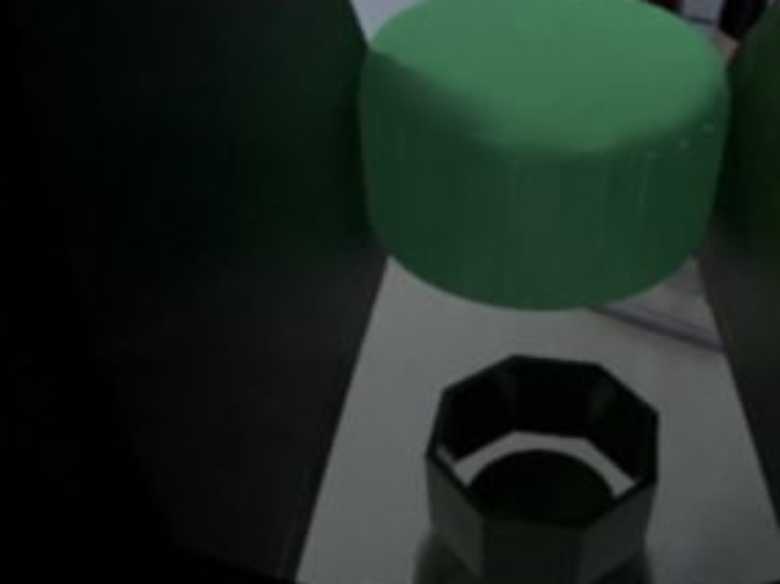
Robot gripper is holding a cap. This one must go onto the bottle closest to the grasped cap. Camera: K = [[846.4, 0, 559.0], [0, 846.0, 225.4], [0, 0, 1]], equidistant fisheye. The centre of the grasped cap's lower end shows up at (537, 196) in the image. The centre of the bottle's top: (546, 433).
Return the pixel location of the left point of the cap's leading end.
(368, 186)

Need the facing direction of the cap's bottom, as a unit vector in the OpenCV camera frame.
[-0.06, 0.79, 0.61]

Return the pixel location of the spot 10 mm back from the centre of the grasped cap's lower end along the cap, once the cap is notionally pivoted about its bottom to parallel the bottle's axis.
(541, 112)

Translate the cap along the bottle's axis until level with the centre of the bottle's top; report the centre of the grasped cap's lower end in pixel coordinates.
(526, 413)

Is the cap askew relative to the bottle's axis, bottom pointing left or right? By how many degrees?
0 degrees

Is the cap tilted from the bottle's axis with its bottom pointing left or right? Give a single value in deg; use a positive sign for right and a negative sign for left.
0

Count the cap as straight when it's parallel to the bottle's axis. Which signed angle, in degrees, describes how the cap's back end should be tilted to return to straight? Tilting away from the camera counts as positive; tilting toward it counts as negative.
+4°

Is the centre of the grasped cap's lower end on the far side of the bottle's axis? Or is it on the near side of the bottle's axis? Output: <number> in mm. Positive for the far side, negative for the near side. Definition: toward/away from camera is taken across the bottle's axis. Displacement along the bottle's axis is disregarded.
3.5

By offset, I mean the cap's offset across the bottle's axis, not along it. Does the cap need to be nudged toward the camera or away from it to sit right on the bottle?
Toward it

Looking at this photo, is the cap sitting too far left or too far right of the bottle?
It's sitting too far left.

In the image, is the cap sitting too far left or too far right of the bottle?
Left
